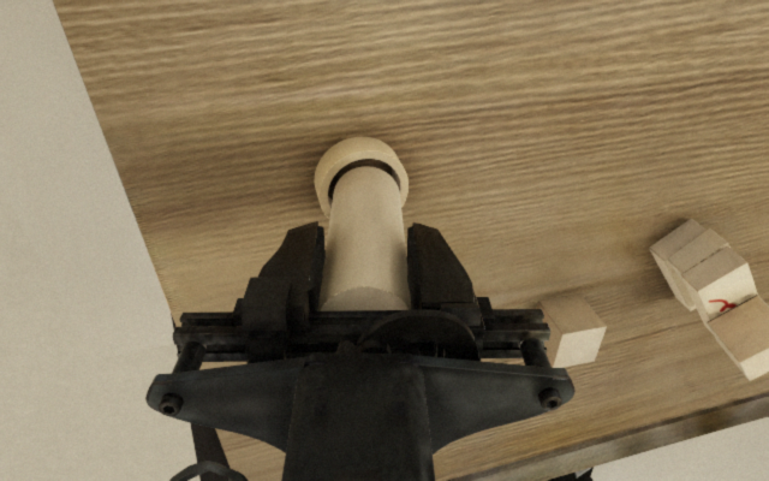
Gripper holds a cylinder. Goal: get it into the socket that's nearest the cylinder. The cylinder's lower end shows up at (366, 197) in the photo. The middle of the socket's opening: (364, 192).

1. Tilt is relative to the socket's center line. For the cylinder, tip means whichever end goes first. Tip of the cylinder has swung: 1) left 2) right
2
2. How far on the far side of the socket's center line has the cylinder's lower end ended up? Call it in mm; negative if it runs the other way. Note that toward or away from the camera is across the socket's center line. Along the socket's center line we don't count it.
-0.2
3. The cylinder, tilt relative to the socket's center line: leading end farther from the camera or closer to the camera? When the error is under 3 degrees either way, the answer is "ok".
farther
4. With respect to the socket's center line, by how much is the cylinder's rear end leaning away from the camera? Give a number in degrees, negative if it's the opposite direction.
-10
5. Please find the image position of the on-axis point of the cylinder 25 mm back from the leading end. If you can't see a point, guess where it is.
(366, 223)
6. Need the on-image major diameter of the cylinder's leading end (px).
67
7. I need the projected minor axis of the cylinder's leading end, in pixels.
60
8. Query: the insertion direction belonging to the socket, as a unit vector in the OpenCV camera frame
[-0.25, -0.56, 0.79]
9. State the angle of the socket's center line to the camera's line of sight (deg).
33
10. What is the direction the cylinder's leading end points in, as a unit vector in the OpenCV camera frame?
[-0.02, -0.49, 0.87]
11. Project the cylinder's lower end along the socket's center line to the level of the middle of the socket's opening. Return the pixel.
(364, 192)
